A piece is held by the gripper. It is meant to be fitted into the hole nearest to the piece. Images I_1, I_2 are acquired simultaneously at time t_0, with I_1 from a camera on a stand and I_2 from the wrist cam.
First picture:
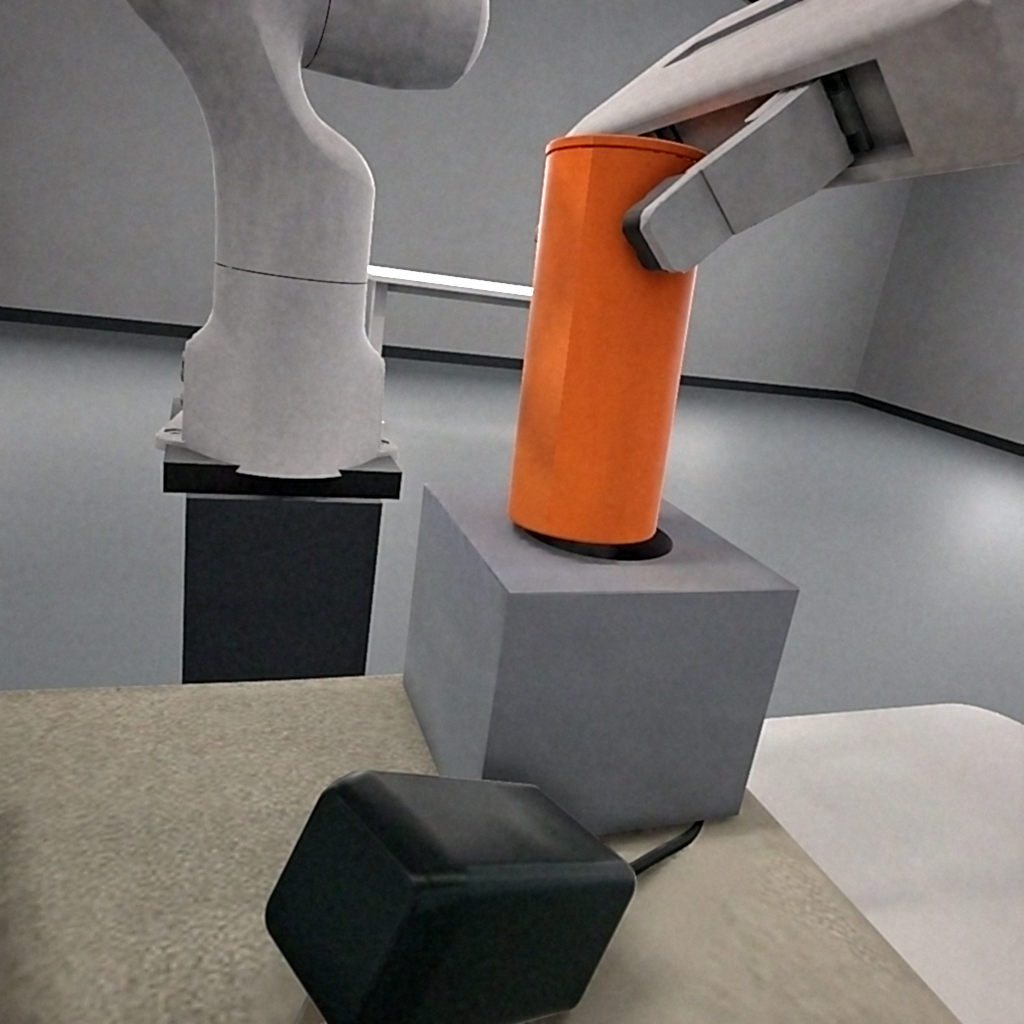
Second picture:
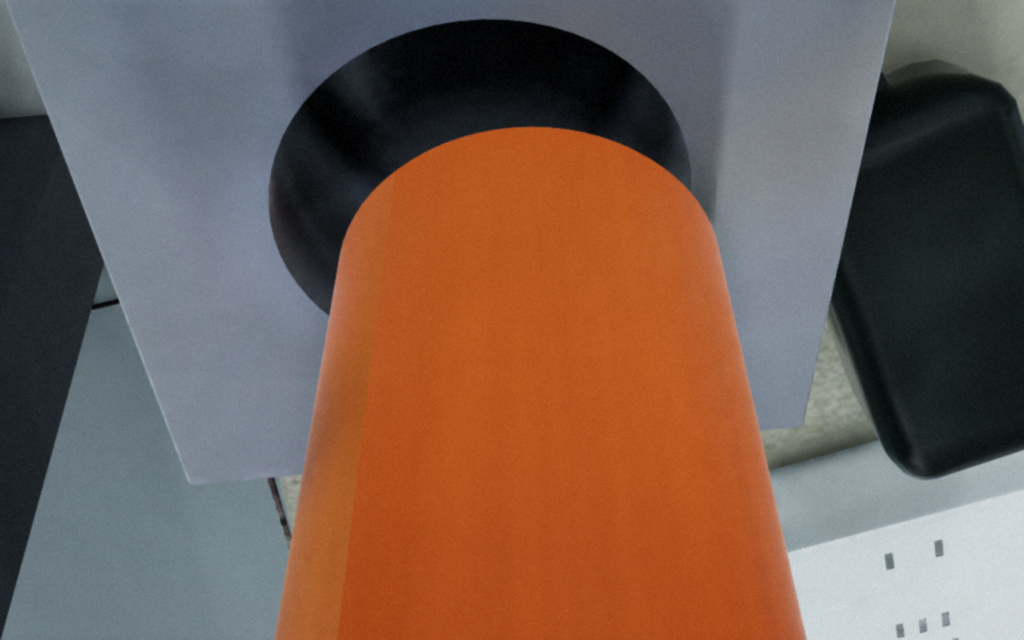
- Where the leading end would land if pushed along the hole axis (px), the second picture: [525, 259]
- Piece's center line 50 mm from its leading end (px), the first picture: [602, 357]
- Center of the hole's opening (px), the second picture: [482, 210]
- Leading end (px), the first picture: [580, 522]
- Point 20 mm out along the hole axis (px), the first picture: [606, 470]
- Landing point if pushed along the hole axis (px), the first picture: [578, 536]

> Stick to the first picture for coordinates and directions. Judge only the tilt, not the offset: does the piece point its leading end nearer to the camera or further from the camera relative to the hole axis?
Nearer

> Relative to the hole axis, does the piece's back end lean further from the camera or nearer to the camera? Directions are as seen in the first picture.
Further
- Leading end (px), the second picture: [529, 283]
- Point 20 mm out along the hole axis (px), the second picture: [498, 326]

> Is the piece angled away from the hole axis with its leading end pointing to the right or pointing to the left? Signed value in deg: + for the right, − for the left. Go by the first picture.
2.8

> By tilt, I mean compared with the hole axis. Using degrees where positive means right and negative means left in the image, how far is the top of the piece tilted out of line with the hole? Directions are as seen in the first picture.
-2.8°

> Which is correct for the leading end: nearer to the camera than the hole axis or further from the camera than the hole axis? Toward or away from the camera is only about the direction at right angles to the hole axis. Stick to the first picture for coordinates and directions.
Nearer

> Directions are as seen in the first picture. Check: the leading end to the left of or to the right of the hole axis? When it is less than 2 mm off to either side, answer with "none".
Left

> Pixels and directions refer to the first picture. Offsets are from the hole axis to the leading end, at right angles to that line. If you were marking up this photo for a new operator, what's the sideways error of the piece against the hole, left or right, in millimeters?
Left, 5 mm
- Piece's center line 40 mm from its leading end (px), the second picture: [536, 567]
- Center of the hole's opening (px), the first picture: [595, 531]

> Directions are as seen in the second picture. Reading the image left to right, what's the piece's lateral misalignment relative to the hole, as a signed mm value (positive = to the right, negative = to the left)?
+4 mm

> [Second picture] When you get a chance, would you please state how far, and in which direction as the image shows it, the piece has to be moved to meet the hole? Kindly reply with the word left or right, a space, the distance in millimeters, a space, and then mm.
left 4 mm
